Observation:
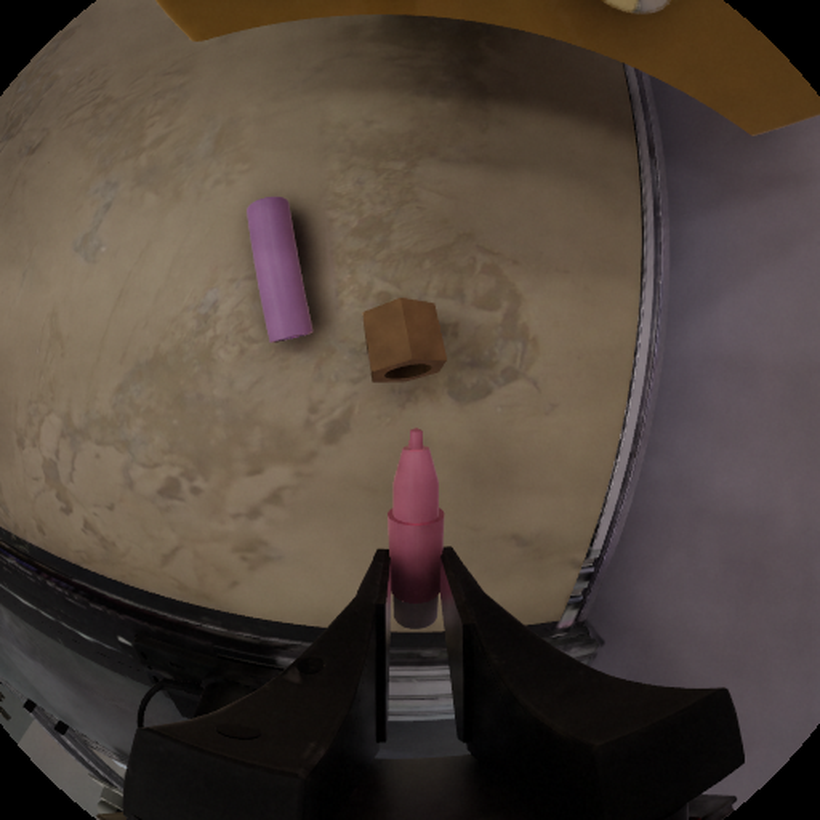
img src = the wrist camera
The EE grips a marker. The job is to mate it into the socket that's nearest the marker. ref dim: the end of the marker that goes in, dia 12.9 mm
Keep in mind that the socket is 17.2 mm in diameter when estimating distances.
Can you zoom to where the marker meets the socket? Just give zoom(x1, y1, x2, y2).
zoom(310, 280, 580, 550)
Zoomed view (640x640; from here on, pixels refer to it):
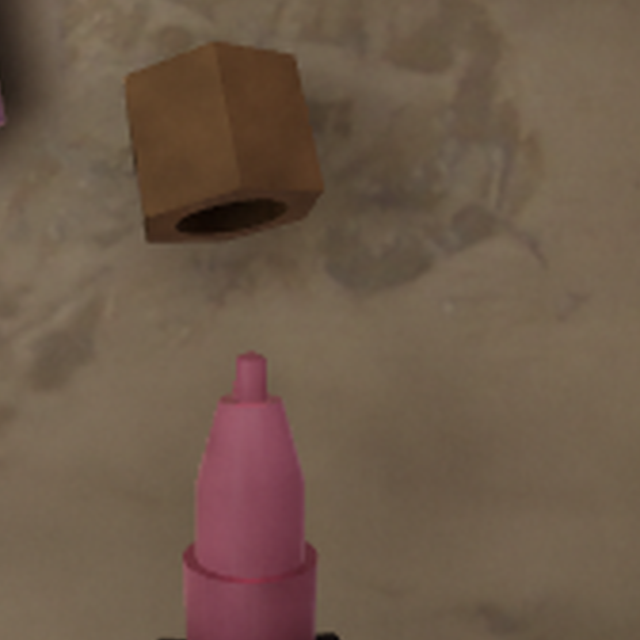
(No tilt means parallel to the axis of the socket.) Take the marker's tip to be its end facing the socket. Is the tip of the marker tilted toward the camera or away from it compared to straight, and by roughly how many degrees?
Toward the camera, 15°
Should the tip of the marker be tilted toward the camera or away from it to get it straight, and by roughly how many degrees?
Away from the camera, 15°
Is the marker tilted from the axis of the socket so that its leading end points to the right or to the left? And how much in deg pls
10° right
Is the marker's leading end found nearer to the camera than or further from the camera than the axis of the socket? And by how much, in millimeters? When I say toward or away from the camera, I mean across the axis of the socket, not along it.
Unclear from this view: probably between 12.0 mm nearer and 2.0 mm nearer. I'd look again from closer, or from another side.
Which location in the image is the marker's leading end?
(250, 350)
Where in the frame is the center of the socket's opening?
(231, 217)
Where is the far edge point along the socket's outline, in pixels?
(234, 231)
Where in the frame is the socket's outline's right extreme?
(288, 207)
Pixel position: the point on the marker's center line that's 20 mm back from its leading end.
(250, 486)
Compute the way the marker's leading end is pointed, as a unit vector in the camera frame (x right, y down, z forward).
[0.00, -0.99, -0.12]
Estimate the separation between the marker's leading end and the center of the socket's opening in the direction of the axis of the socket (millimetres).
20.6
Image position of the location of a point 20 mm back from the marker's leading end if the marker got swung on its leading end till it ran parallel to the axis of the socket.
(276, 491)
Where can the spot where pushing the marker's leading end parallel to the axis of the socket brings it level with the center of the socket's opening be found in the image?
(224, 210)
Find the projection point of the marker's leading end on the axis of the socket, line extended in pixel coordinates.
(256, 352)
